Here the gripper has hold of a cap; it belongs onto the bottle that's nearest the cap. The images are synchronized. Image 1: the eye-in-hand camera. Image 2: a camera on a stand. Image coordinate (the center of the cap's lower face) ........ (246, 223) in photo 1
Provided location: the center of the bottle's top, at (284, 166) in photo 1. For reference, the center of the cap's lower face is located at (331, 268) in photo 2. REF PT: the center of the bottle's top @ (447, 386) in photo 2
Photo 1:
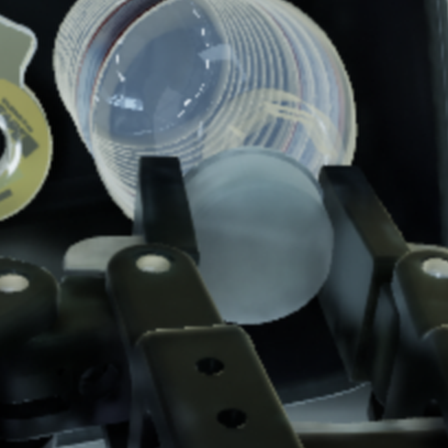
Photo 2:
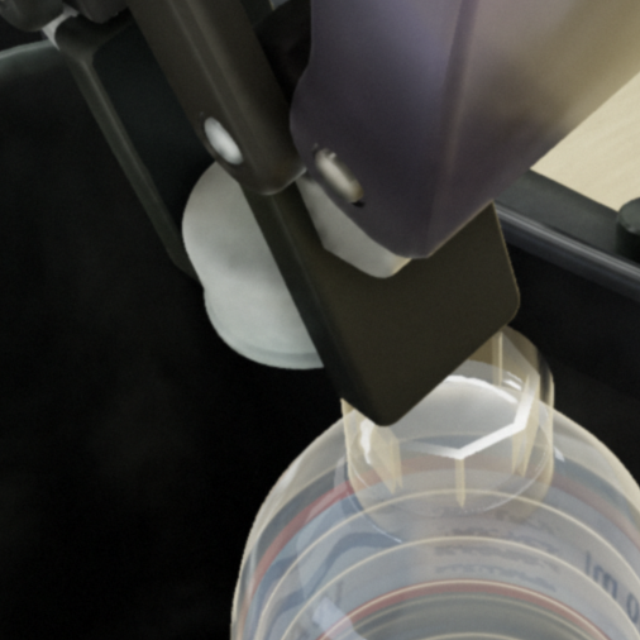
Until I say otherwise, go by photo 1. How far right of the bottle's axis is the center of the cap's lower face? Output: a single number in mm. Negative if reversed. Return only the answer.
-11.5
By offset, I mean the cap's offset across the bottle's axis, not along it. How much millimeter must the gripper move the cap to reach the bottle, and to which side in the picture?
11.5 mm to the right
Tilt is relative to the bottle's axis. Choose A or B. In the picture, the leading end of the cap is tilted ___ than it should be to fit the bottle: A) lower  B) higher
B
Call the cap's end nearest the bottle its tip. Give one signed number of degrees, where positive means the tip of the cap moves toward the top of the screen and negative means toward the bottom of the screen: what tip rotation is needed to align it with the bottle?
-10.0
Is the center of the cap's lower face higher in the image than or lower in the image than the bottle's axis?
Lower
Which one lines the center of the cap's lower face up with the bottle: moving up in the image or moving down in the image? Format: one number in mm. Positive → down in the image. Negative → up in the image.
-6.4
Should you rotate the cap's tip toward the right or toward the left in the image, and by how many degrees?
Toward the left, 6.0°
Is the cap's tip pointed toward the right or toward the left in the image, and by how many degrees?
Toward the right, 6.0°
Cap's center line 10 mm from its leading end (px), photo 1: (254, 250)
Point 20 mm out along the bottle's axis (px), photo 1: (317, 192)
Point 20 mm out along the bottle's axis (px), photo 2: (441, 263)
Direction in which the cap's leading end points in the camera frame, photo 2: [0.22, 0.64, 0.73]
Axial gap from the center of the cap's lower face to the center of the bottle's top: 15.9 mm
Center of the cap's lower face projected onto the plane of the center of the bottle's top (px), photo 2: (342, 364)
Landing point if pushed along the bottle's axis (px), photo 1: (224, 200)
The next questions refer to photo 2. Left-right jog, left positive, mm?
-12.2 mm
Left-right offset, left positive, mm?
12.2 mm
